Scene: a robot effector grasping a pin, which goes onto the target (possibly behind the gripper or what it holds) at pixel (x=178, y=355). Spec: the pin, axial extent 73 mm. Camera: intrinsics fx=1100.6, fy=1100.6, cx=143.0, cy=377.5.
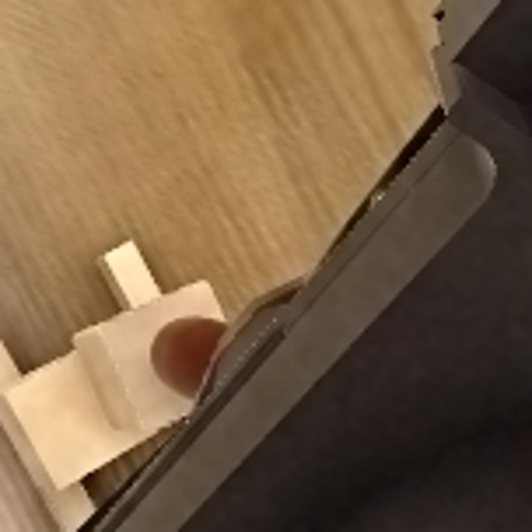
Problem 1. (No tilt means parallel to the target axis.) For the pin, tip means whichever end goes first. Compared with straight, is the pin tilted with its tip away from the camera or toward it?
It's tilted with its tip away from the camera.

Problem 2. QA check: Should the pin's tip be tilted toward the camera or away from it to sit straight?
The tip should be tilted 5° toward the camera.

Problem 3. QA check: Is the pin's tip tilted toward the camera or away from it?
The tip is tilted 5° away from the camera.

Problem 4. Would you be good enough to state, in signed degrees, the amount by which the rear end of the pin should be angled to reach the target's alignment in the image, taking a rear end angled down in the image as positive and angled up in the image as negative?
-8°

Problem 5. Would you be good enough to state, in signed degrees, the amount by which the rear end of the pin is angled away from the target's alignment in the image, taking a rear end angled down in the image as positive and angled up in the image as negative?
+8°

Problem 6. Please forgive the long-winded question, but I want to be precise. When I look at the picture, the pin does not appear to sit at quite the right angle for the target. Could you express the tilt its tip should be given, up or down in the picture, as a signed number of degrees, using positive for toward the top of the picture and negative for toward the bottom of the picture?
-8°
